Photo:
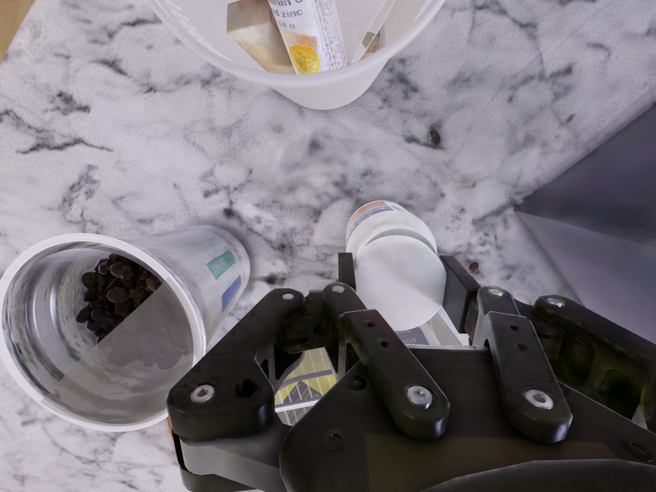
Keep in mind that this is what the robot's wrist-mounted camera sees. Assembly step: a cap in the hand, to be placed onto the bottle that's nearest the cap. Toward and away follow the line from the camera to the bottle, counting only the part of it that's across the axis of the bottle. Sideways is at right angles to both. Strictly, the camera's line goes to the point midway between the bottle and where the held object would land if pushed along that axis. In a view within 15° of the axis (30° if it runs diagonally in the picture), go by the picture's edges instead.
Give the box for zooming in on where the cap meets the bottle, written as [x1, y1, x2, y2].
[310, 200, 500, 390]
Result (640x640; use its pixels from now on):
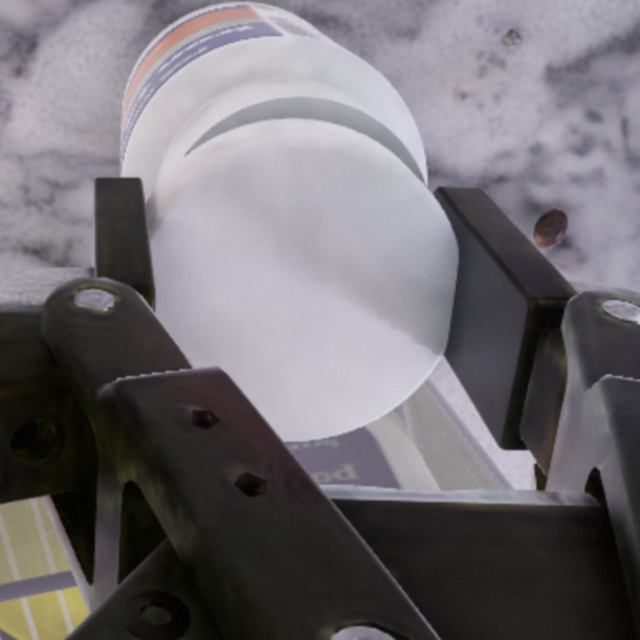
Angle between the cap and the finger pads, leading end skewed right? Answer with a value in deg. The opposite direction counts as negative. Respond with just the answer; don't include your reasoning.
1
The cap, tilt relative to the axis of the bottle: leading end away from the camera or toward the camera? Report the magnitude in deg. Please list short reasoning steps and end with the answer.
Leading end at [283, 268]
10 mm back along its center line: [295, 295]
If it were straight, that would be at [293, 291]
The difference has a component of 4.8 px away from the camera
At about 6.72 px/mm, that's 4.8 / 6.72 = 0.7 mm
Its back end leans asin(0.7 / 10) = 4° that way, so its leading end points toward the camera
=> Toward, 4°
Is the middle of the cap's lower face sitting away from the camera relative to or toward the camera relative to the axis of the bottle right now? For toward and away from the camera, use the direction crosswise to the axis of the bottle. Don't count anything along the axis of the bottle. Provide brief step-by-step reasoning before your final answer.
Leading end at [283, 268], bottle at [294, 230]
Gap along the axis ≈ 2.2 mm
Pushed straight on, it lands at [281, 263]
Its miss has a component of 25.3 px away from the camera
Scale that way ≈ 6.32 px/mm
Offset = 25.3 / 6.32 = 4.0 mm
=> Away
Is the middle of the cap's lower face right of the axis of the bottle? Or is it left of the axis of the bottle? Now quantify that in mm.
Left, 3.9 mm
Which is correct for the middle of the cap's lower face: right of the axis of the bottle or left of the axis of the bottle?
Left
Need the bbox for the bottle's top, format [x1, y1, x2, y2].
[159, 96, 432, 356]
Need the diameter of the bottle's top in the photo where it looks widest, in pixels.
275 px
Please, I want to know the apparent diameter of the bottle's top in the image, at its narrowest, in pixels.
254 px
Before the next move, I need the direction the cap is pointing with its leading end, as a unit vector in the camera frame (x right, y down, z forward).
[0.03, -0.29, 0.96]
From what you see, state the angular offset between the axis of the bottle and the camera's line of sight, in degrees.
19°
